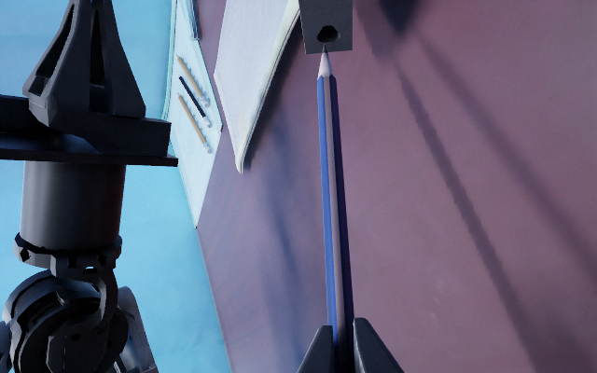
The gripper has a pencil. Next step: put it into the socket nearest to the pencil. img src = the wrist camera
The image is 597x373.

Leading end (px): (324, 44)
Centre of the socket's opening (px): (328, 34)
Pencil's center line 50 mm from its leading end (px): (330, 149)
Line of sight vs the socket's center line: 45 degrees
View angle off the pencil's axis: 42 degrees
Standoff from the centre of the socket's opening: 2.3 mm
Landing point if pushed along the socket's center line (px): (324, 39)

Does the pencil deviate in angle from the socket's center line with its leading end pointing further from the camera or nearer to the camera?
Further

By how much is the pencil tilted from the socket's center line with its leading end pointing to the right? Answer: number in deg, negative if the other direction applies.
-1

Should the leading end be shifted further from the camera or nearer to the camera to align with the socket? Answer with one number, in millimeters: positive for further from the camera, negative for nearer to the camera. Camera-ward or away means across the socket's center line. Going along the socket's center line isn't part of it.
-2.4

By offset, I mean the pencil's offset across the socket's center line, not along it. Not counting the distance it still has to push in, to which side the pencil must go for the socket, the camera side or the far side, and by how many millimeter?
To the camera side, 2.4 mm.
